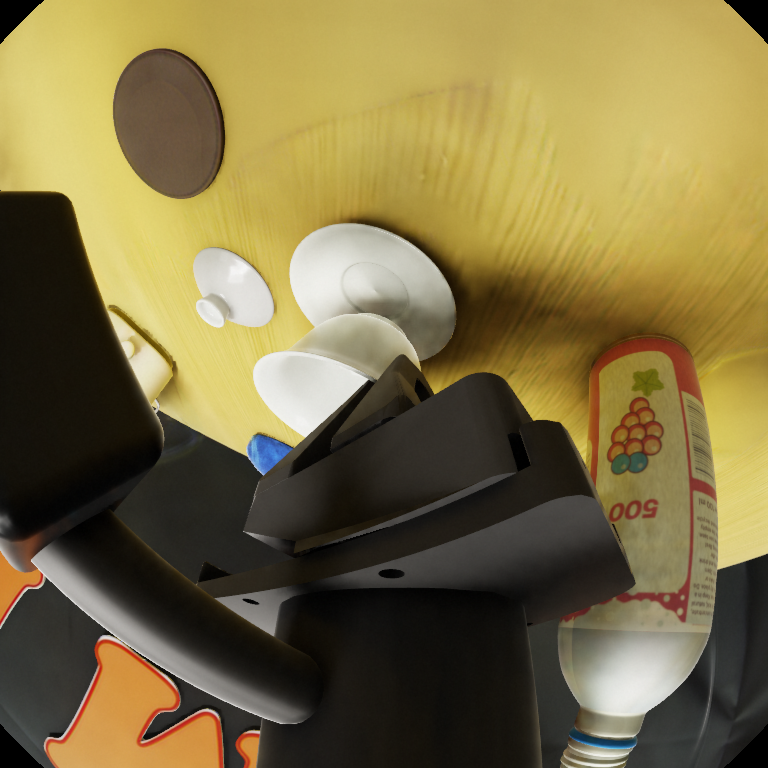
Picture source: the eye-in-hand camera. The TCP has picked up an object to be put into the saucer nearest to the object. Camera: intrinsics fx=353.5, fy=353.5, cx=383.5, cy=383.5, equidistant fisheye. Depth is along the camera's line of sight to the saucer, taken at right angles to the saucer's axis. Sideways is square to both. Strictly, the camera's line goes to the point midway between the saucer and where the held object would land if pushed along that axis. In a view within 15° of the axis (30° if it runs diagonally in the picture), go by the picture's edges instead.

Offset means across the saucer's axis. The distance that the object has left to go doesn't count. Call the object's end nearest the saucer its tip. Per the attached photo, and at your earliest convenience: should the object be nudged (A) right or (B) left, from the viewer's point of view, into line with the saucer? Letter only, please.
B
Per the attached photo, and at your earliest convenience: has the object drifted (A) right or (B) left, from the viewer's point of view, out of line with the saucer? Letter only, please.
A
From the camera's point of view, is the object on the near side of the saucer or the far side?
The far side.
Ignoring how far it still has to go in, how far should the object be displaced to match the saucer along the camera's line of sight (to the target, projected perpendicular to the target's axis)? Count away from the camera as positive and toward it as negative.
-13.6 mm
